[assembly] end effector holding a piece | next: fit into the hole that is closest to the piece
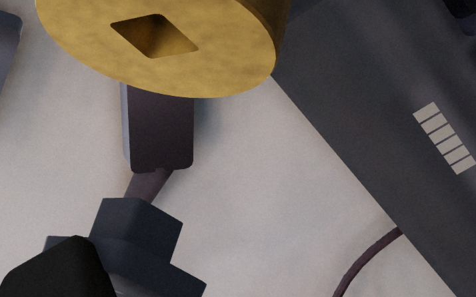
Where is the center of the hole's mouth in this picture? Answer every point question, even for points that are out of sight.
(154, 37)
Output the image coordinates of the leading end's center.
(142, 211)
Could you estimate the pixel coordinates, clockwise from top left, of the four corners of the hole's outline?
(107, 23), (159, 12), (201, 50), (149, 59)
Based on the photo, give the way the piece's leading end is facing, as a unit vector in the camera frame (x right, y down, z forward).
[0.32, -0.91, 0.27]
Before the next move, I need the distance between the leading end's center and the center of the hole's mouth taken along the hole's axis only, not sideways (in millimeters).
24.0 mm
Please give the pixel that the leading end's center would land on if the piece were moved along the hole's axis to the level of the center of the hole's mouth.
(184, 57)
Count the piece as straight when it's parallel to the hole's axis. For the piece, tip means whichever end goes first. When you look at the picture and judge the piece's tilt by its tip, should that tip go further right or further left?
The tip should go further left.
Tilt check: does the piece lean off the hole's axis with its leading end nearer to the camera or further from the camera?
Nearer
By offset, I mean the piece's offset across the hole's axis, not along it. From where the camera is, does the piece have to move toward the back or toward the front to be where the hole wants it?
front
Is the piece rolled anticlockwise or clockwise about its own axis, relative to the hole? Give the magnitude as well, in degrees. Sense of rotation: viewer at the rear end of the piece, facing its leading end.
Anticlockwise, 8.4 deg
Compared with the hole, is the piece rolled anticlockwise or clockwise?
Anticlockwise
